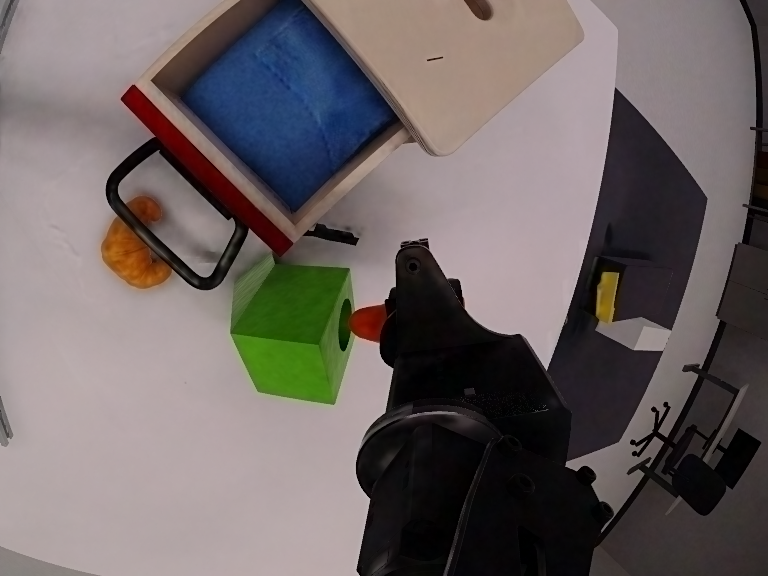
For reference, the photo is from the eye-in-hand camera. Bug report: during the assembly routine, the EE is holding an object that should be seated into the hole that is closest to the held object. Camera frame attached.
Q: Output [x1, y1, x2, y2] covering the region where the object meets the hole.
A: [290, 250, 420, 380]
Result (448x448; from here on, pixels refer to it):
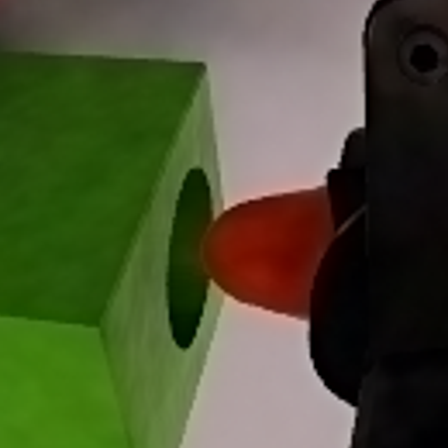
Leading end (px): (201, 248)
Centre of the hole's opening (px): (190, 258)
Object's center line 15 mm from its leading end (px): (299, 255)
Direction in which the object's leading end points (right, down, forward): [-0.99, -0.06, 0.12]
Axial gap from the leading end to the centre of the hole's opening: 7 mm
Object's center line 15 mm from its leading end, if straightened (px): (299, 256)
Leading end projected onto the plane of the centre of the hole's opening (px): (155, 243)

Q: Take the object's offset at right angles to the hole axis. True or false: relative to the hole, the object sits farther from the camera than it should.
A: False

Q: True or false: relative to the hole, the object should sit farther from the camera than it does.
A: True
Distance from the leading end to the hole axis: 23 mm
